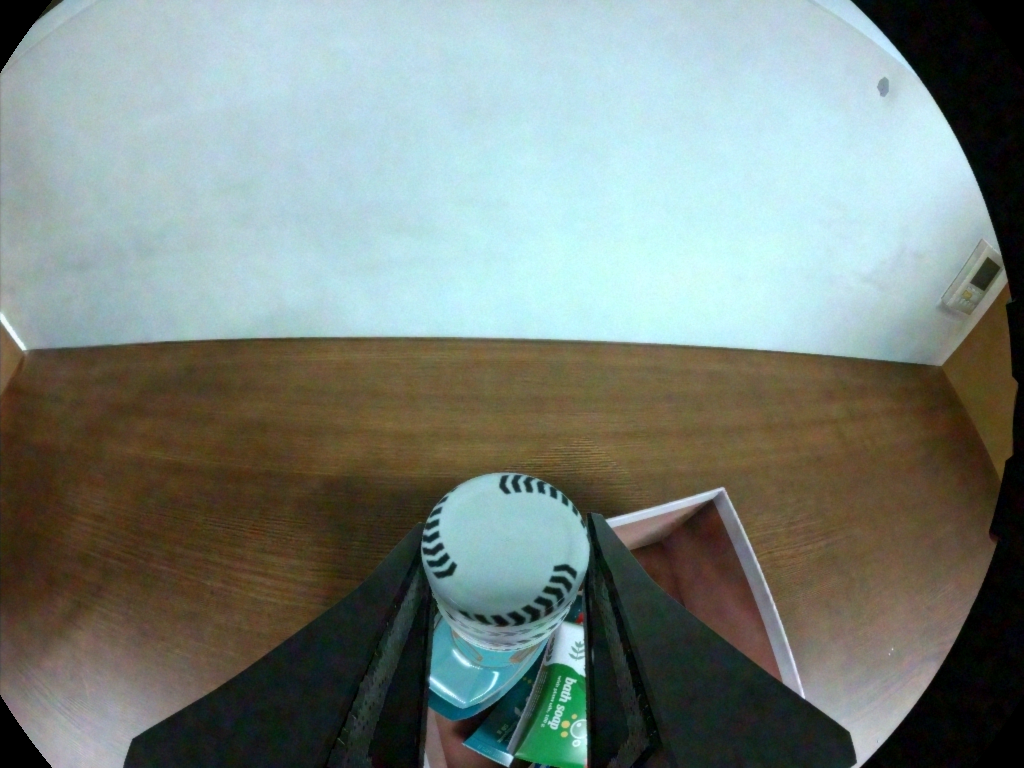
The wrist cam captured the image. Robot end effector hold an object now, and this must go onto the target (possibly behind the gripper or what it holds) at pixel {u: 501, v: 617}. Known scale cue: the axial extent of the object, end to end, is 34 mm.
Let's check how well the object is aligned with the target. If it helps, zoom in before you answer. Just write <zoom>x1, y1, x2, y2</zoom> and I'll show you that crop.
<zoom>380, 460, 610, 690</zoom>
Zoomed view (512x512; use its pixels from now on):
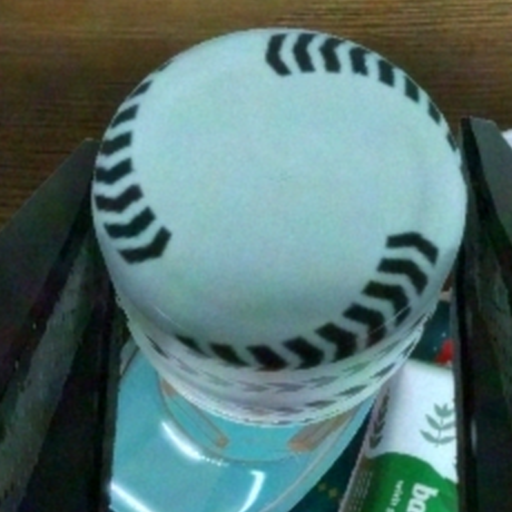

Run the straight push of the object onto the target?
No. Swing the object's tail end 4 degrees to the right and 6 degrees toward the bottom of the picture, pivoting on its bottom. Move the object 6.4 mm toward the bottom of the picture. Then slide it straight on.

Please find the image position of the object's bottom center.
(275, 290)

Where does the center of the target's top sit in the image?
(270, 350)

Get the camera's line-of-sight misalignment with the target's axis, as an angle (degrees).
7 degrees

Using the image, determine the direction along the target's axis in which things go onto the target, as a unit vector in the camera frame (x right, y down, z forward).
[-0.10, 0.62, 0.78]

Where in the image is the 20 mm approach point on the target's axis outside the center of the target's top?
(285, 329)

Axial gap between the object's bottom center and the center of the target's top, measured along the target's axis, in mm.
Hard to tell when looking along the axis: roughly 0 to 10 mm. A side view would help.

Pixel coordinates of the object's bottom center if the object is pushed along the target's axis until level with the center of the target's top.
(271, 298)
